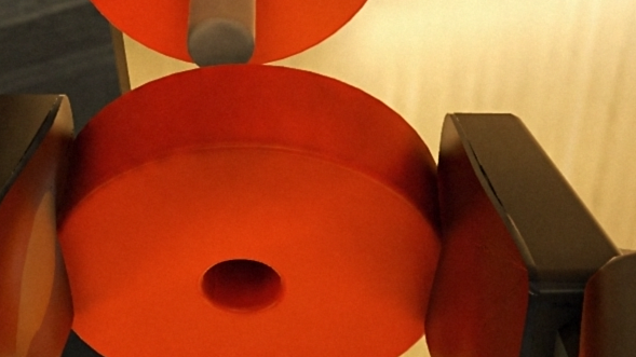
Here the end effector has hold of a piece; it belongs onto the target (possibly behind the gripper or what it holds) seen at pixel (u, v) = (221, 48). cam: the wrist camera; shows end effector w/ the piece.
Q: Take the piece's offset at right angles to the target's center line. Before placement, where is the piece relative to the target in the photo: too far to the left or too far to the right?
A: It's too far to the right.
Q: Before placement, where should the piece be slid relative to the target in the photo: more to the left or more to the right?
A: It should be slid more to the left.
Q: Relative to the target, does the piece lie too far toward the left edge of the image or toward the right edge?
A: It lies too far toward the right edge.
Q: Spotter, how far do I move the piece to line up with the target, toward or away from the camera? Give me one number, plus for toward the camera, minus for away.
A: +8.7 mm
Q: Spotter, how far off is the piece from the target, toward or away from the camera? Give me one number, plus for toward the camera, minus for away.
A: -8.7 mm
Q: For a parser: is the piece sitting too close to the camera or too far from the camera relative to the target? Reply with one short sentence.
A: It is too far from the camera.
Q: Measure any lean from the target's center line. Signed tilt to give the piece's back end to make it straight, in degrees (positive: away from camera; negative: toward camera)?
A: -6°
